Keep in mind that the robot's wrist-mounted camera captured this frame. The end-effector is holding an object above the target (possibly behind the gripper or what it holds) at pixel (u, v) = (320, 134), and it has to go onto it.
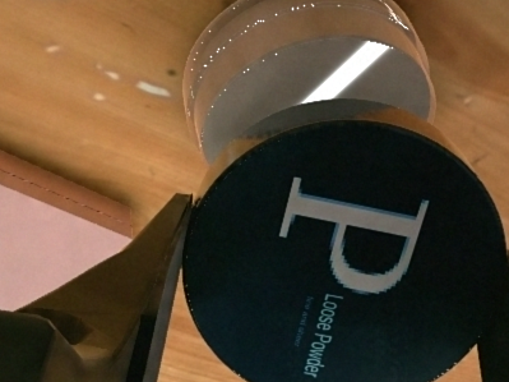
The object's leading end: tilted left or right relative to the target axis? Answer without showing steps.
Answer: Right
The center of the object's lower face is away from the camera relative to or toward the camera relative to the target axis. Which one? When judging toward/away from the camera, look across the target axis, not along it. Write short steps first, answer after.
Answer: Leading end at [338, 240], target at [320, 134]
Gap along the axis ≈ 27.9 mm
Pushed straight on, it lands at [309, 147]
Its miss has a component of 9.4 px away from the camera
Scale that way ≈ 2.81 px/mm
Offset = 9.4 / 2.81 = 3.3 mm
=> Away
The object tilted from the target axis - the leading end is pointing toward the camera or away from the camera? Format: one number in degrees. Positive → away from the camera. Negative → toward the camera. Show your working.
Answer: If it were straight, the object would be seen about 56° from end-on
It's seen about 29° from end-on
Its rear end leans 56 - 29 = 27° toward the camera, so its leading end points away from the camera
=> 27
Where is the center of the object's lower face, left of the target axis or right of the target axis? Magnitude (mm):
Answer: Left, 3.4 mm
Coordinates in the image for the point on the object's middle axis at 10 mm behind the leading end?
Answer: [343, 265]
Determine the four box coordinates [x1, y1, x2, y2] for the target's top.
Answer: [201, 38, 436, 211]
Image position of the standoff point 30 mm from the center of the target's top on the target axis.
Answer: [354, 235]
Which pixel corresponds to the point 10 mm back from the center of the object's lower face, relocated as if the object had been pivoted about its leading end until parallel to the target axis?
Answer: [351, 280]
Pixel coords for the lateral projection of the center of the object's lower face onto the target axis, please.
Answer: [351, 227]
